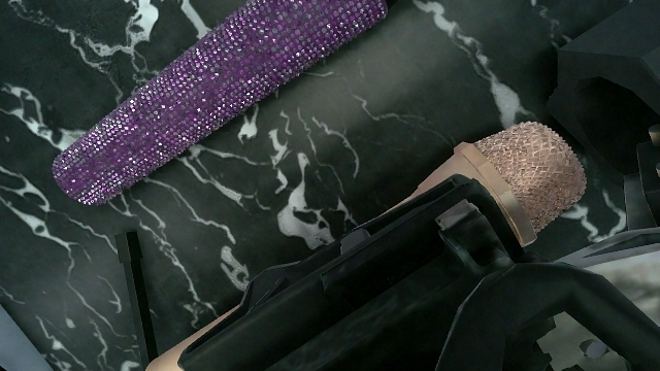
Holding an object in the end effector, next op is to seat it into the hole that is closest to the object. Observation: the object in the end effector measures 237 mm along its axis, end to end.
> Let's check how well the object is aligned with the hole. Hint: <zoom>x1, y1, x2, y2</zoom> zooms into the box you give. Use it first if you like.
<zoom>420, 30, 660, 270</zoom>
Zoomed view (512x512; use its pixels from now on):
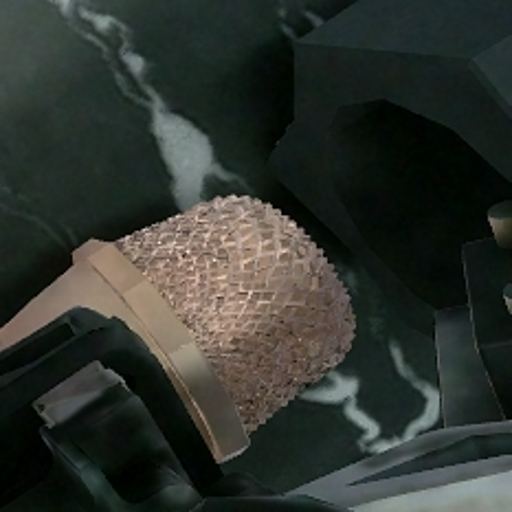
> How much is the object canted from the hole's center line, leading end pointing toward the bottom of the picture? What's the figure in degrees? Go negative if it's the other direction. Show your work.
Leading end at [302, 261]
20 mm back along its center line: [209, 316]
If it were straight, that would be at [209, 316]
The difference has a component of 0.4 px toward the bottom of the picture
At about 5.13 px/mm, that's 0.4 / 5.13 = 0.1 mm
Its rear end leans asin(0.1 / 20) = 0° that way
Final answer: 0
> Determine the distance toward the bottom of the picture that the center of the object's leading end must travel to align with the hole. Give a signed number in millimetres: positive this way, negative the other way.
5.7
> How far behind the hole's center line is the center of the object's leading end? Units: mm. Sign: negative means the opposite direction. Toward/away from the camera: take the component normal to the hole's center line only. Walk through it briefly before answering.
Leading end at [302, 261], hole at [430, 223]
Gap along the axis ≈ 17.4 mm
Pushed straight in, it lands at [388, 211]
Its miss has a component of 24.4 px away from the viewer
Scale that way ≈ 2.66 px/mm
Offset = 24.4 / 2.66 = 9.2 mm
Final answer: 9.2
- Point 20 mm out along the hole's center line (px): [324, 284]
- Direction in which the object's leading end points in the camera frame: [0.82, -0.54, -0.19]
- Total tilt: 0°
